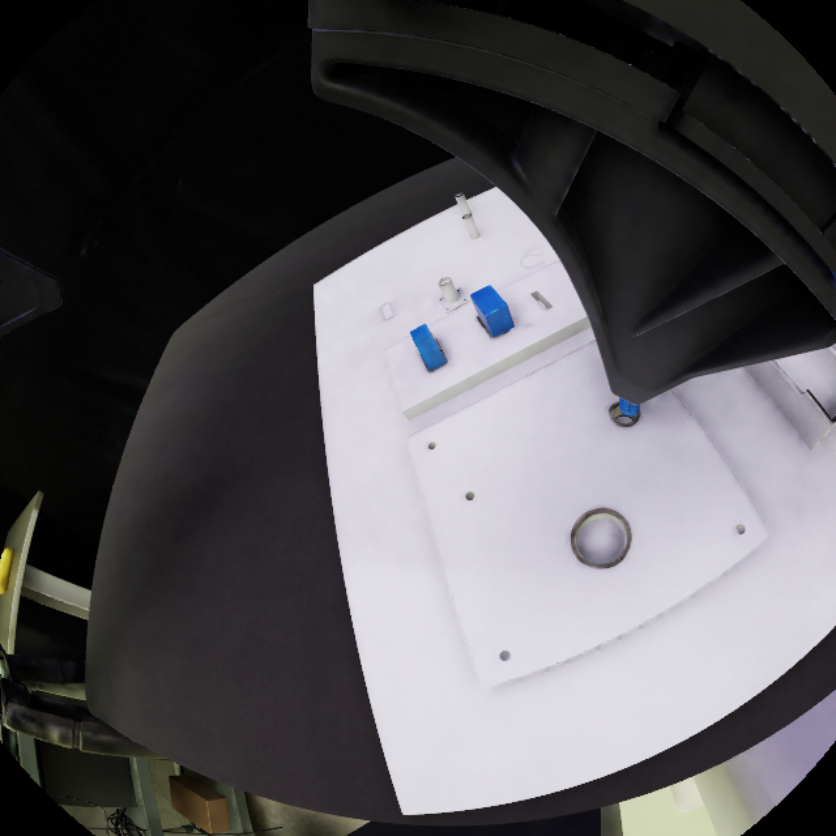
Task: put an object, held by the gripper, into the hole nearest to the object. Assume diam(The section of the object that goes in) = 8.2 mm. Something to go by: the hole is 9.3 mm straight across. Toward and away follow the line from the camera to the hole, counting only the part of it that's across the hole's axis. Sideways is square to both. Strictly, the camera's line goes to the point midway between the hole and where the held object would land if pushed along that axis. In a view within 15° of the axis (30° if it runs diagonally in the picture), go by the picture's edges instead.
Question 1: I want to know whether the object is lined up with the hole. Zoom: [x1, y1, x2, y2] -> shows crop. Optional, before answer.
[570, 370, 710, 510]
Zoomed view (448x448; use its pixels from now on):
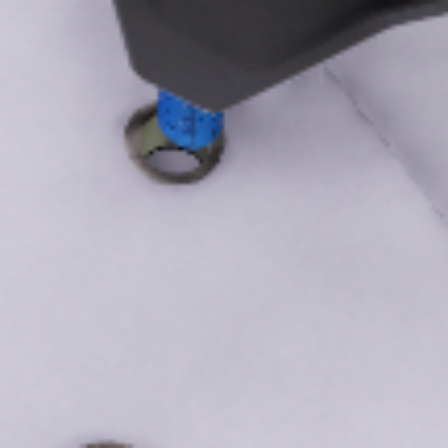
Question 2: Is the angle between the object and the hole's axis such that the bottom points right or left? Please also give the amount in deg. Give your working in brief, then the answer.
Bottom at (190, 121)
10 mm back along its center line: (193, 71)
If it were straight, that would be at (194, 72)
The difference has a component of 1.2 px left
At about 8.44 px/mm, that's 1.2 / 8.44 = 0.1 mm
Its back end leans asin(0.1 / 10) = 1° that way, so its bottom points right
So: 1° right
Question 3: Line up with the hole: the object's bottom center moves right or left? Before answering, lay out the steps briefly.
Bottom at (190, 121), hole at (175, 140)
Gap along the axis ≈ 3.6 mm
Pushed straight in, it lands at (188, 137)
Its miss has a component of 13.0 px right
Scale that way ≈ 7.8 px/mm
Offset = 13.0 / 7.8 = 1.7 mm
So: left
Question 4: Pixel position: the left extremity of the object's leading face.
(157, 118)
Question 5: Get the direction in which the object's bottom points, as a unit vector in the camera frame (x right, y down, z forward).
[0.43, 0.52, 0.74]
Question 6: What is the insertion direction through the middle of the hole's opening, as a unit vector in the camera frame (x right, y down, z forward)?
[0.42, 0.52, 0.75]
